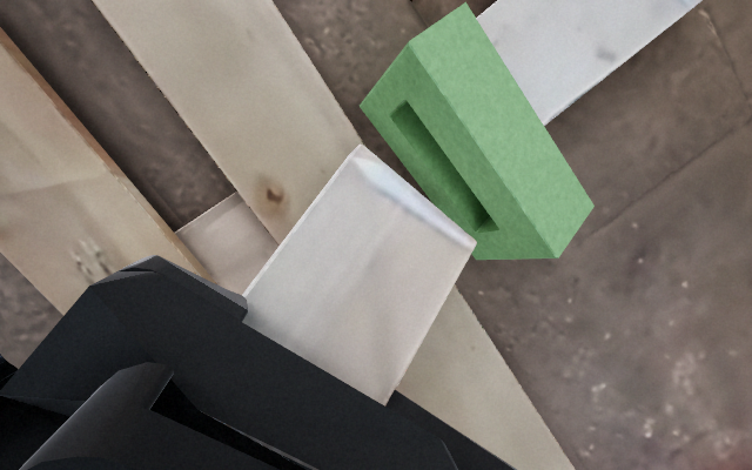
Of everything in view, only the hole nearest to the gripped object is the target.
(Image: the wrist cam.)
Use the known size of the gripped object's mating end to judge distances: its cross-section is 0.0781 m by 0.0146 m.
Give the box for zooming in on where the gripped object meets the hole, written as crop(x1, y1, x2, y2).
crop(110, 0, 550, 440)
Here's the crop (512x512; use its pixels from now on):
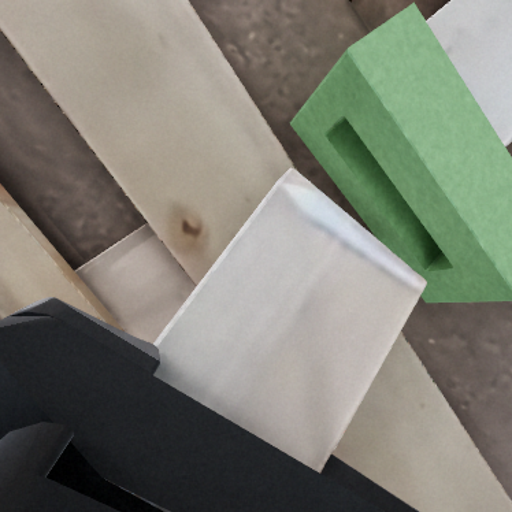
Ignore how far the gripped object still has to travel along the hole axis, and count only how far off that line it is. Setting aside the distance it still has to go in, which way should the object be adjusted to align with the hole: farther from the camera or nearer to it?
Nearer
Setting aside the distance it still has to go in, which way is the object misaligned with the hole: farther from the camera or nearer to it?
Farther
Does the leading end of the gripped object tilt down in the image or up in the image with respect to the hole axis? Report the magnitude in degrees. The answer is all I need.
12° up
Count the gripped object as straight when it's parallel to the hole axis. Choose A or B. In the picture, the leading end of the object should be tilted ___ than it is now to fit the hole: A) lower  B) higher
A
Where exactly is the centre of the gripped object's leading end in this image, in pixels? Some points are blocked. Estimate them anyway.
[357, 230]
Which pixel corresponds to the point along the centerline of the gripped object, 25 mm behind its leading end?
[328, 276]
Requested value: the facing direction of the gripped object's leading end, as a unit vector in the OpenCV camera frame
[0.53, -0.80, 0.29]
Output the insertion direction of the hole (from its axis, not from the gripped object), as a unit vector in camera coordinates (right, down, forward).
[0.67, -0.65, 0.35]
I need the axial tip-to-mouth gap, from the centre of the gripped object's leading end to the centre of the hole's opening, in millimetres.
20.6
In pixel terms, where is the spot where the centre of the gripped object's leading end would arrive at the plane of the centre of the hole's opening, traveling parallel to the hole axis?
[386, 202]
